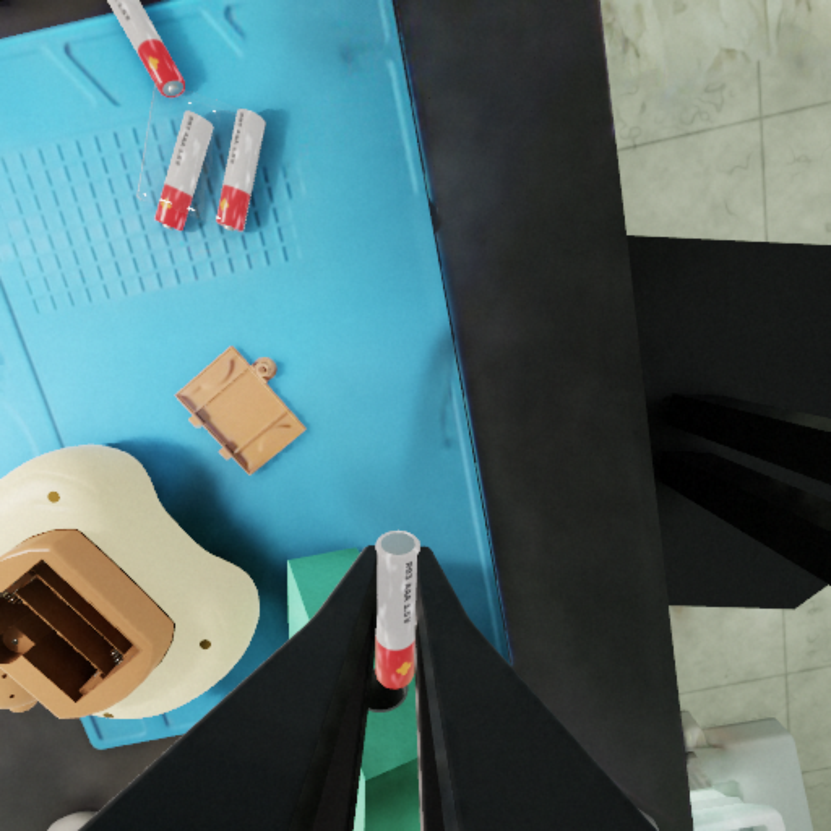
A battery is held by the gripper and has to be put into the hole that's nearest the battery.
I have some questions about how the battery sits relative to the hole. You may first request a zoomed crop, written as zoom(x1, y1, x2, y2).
zoom(230, 461, 600, 831)
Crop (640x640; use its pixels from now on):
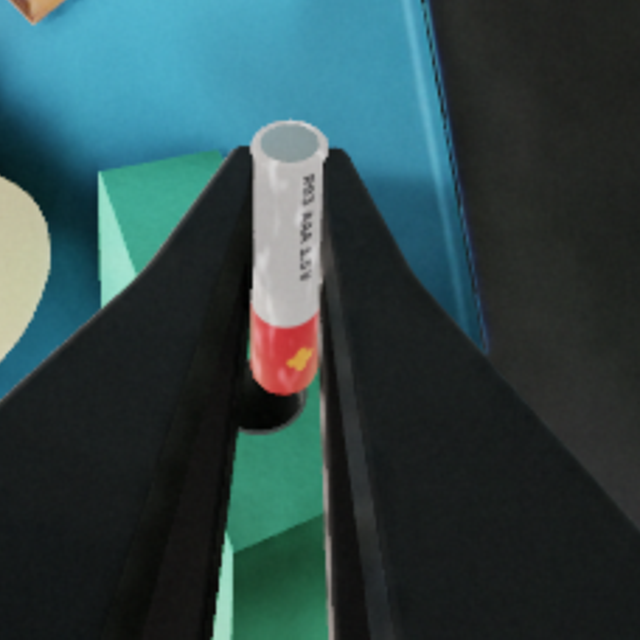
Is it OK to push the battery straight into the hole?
No. Tilt the battery's back end 10.7° to the far side, pivoting on its leading end. Shift the battery 4 mm left and 10 mm to the far side. Then guide it straight in.
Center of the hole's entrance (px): (260, 393)
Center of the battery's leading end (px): (284, 369)
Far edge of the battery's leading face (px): (284, 340)
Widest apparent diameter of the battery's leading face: 65 px
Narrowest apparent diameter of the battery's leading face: 60 px
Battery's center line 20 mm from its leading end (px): (286, 274)
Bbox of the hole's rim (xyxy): [217, 360, 302, 430]
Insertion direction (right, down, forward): [-0.04, 0.98, 0.20]
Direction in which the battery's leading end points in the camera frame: [-0.03, 0.93, 0.38]
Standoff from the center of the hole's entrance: 14 mm
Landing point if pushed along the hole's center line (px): (282, 442)
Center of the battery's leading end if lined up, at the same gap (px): (262, 324)
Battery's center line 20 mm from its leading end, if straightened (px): (288, 256)
